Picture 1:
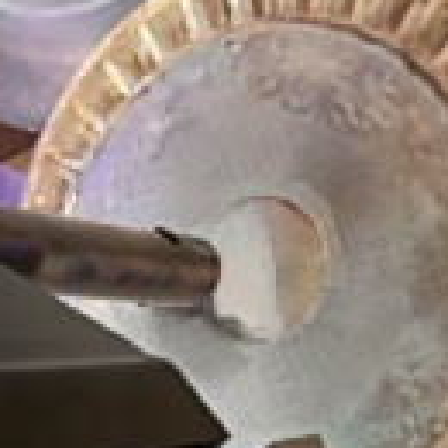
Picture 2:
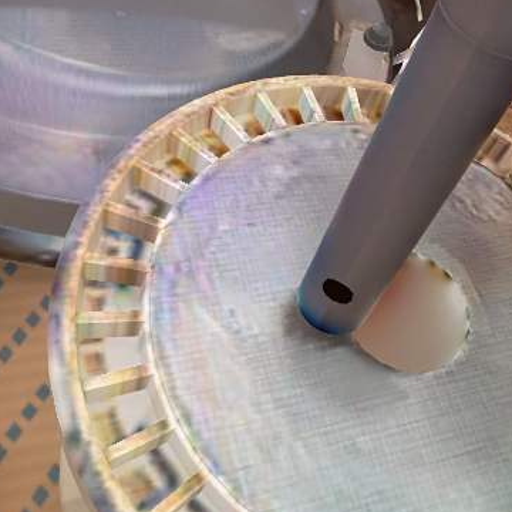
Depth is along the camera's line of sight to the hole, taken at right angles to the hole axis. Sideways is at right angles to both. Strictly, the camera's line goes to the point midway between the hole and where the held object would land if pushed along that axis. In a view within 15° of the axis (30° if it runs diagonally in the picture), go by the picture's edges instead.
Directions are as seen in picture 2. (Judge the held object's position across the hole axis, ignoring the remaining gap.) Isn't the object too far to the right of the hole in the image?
No
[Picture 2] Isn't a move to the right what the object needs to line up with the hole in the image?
Yes
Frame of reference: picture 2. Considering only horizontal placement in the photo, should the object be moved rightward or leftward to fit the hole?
It should be moved rightward.
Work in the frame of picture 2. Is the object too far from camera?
No
